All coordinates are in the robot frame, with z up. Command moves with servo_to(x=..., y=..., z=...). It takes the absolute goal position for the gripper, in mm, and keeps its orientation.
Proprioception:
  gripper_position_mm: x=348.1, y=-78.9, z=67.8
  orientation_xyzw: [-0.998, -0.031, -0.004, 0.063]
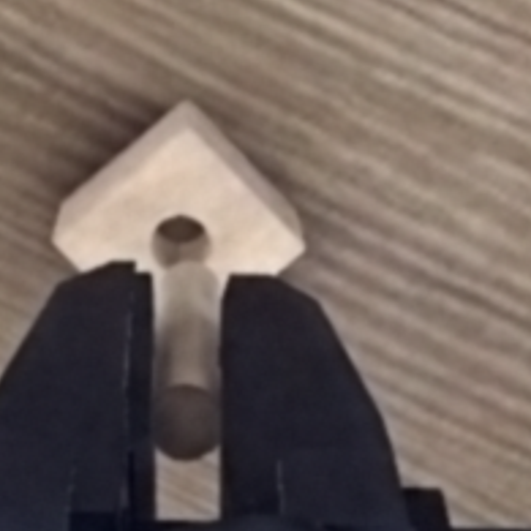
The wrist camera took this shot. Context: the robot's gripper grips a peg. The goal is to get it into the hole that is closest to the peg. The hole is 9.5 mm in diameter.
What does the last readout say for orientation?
[-0.998, -0.031, -0.004, 0.063]
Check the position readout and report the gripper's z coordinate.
67.8 mm
